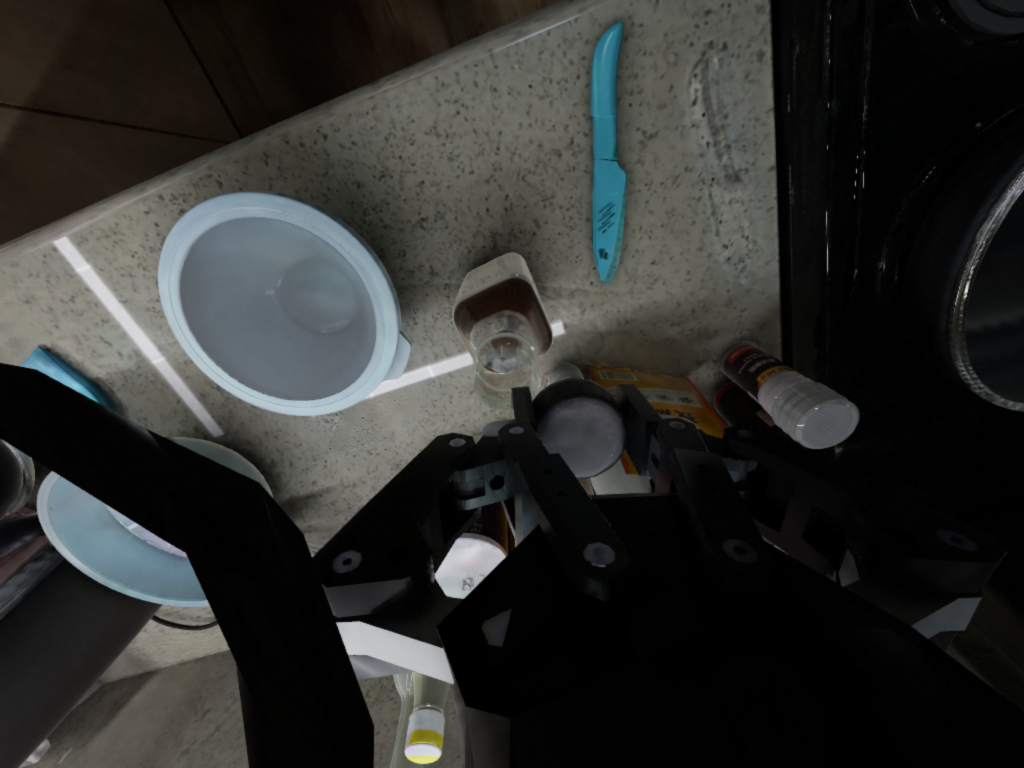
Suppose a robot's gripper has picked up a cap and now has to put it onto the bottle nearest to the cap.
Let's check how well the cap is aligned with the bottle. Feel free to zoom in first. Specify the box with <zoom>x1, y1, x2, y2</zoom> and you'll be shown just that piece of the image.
<zoom>420, 250, 680, 510</zoom>
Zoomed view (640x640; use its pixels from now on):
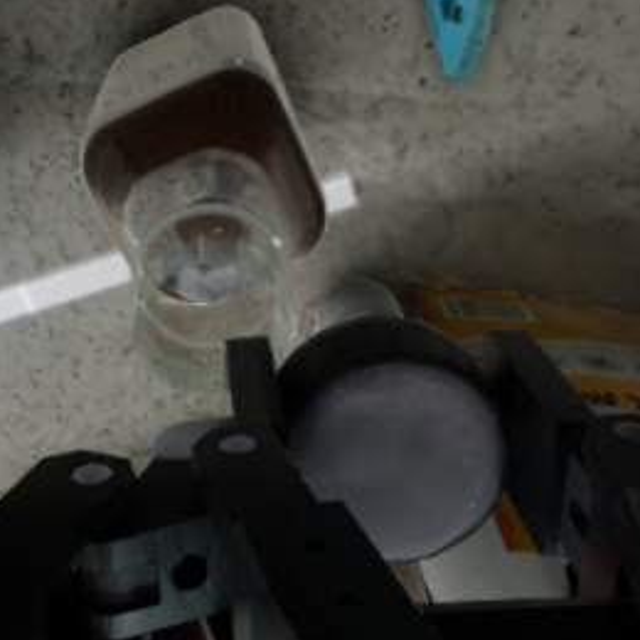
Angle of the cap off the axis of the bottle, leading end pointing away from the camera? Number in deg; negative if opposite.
6
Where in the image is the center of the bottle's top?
[211, 331]
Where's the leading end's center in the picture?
[374, 418]
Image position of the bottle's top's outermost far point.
[225, 399]
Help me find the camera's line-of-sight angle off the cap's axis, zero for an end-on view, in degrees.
28°
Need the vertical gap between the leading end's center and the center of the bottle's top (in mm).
43.0 mm
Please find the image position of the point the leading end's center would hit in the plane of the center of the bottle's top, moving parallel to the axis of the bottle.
[341, 313]
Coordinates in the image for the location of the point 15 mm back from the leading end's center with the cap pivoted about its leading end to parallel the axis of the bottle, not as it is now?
[390, 467]
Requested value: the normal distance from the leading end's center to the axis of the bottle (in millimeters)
28.4 mm
